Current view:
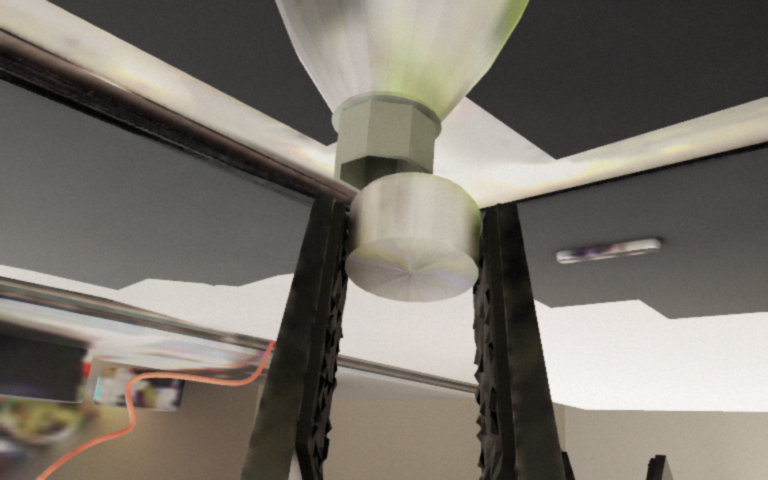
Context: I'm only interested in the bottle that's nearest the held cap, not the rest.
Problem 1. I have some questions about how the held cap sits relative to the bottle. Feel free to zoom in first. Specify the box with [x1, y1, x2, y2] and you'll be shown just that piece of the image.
[260, 70, 540, 350]
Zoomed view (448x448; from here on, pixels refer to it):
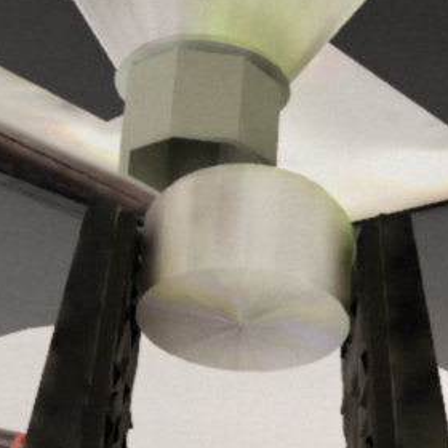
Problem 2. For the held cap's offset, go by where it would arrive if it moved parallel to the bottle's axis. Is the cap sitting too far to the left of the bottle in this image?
No
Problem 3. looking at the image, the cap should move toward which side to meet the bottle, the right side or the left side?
the left side
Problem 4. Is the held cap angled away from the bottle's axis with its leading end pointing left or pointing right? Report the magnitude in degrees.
0°
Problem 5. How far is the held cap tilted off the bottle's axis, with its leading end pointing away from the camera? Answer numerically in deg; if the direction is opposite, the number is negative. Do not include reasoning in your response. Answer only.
12
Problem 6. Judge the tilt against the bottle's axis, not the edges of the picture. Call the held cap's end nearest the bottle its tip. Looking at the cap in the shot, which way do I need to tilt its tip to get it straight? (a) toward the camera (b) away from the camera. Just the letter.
a
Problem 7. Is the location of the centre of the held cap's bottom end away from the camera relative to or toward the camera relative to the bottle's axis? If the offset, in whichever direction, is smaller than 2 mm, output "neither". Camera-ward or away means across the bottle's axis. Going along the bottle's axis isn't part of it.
neither
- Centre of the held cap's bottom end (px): [248, 221]
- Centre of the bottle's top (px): [196, 170]
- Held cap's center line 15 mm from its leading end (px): [242, 315]
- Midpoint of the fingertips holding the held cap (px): [244, 270]
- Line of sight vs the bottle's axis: 64°
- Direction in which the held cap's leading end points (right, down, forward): [0.08, -0.85, 0.53]
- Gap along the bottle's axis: 7.4 mm
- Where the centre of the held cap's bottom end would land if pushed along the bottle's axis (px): [251, 174]
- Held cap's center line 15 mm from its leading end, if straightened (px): [241, 324]
